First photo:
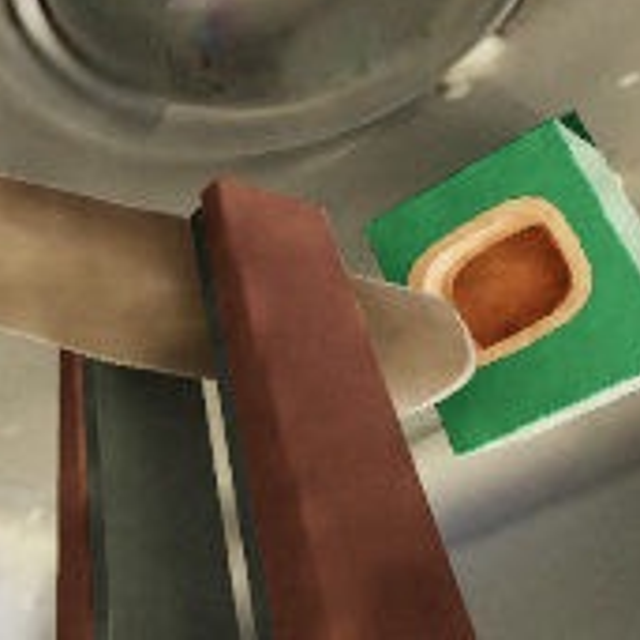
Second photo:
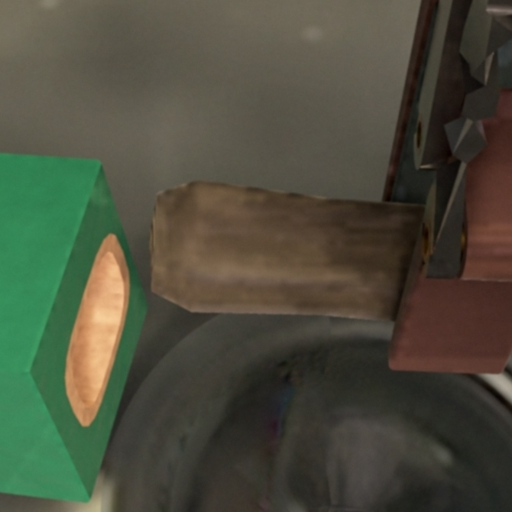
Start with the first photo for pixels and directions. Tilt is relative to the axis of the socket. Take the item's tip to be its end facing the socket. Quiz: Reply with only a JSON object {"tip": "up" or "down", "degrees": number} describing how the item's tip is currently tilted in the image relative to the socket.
{"tip": "down", "degrees": 8}
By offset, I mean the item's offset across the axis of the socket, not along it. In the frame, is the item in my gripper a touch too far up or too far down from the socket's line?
down
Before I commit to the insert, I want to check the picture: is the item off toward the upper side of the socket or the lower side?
It's off toward the lower side in the picture.
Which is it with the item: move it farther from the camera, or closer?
Move it closer to the camera, 8.4 mm.
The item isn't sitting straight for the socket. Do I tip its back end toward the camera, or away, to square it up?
Toward
